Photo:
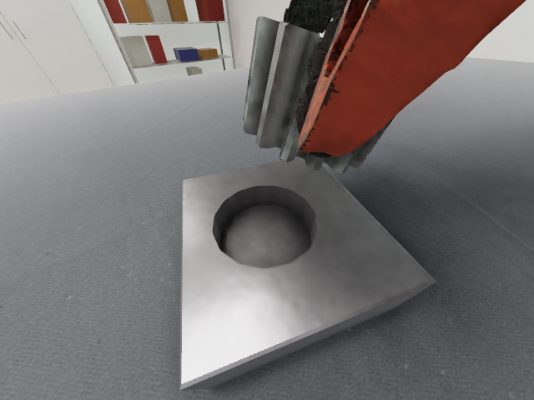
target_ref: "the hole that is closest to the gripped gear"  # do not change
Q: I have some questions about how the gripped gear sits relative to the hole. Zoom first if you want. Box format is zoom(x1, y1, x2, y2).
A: zoom(190, 70, 440, 320)
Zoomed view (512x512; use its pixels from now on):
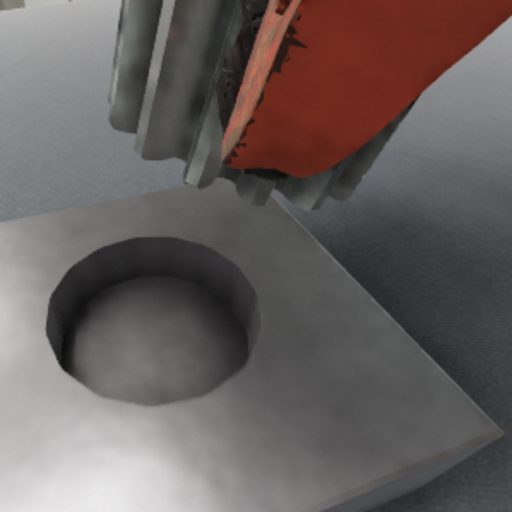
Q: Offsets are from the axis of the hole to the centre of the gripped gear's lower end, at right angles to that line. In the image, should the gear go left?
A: Yes
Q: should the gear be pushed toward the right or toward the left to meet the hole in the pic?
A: toward the left
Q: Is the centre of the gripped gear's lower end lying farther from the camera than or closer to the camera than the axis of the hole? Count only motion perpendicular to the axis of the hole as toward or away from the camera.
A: Farther
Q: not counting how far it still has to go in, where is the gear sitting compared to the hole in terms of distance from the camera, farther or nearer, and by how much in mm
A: farther, 9 mm
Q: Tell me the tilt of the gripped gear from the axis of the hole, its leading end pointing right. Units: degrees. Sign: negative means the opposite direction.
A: -14
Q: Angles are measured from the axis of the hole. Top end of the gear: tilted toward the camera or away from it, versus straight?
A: Away
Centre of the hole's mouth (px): [153, 304]
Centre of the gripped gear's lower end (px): [231, 135]
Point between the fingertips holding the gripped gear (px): [248, 72]
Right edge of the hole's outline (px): [260, 309]
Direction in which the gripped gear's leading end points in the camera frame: [-0.23, 0.71, 0.67]
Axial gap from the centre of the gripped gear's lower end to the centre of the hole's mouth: 35 mm
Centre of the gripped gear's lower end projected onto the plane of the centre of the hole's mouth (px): [214, 277]
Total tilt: 14°
